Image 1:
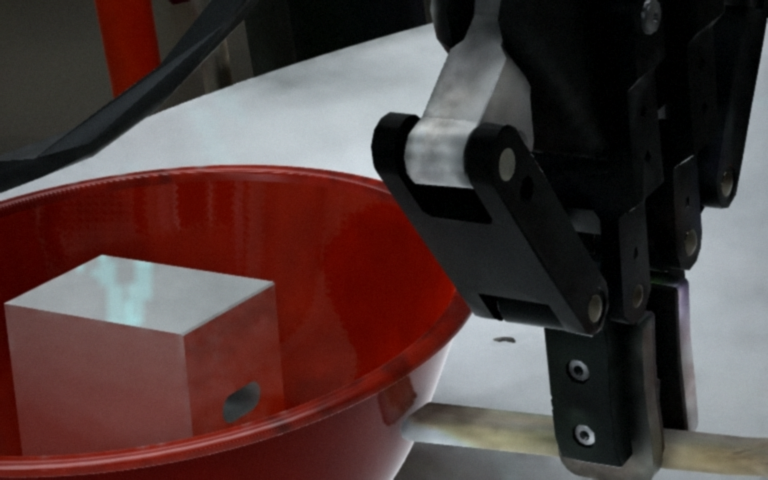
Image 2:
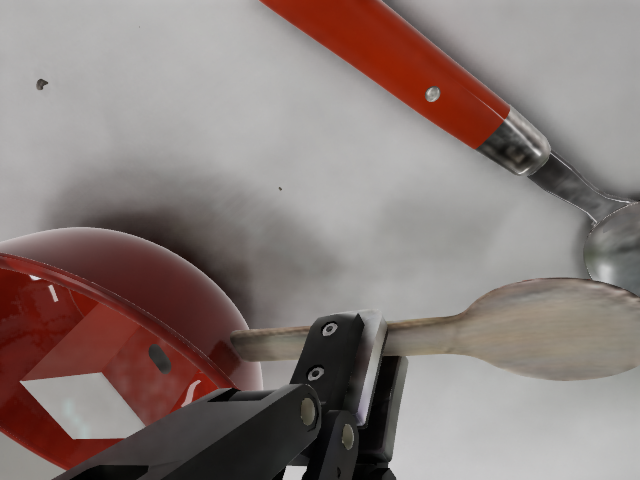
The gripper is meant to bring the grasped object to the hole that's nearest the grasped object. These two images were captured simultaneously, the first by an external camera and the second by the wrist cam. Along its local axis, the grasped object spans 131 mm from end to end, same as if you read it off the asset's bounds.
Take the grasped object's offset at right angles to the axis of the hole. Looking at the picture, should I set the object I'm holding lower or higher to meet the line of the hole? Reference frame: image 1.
lower
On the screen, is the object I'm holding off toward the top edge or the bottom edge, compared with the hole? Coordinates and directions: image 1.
top
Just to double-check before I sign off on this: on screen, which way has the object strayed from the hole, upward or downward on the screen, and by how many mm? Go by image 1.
Upward, 3.1 mm
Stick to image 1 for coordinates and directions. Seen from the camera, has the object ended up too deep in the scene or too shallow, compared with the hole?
Too deep
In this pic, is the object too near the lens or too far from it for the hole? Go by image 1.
Too far
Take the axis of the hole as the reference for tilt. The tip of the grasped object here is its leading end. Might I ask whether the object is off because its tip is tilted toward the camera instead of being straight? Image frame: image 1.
No
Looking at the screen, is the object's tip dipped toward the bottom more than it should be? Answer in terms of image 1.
Yes
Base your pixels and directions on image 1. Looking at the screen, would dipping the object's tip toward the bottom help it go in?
No
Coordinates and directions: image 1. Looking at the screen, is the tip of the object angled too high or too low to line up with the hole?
Too low
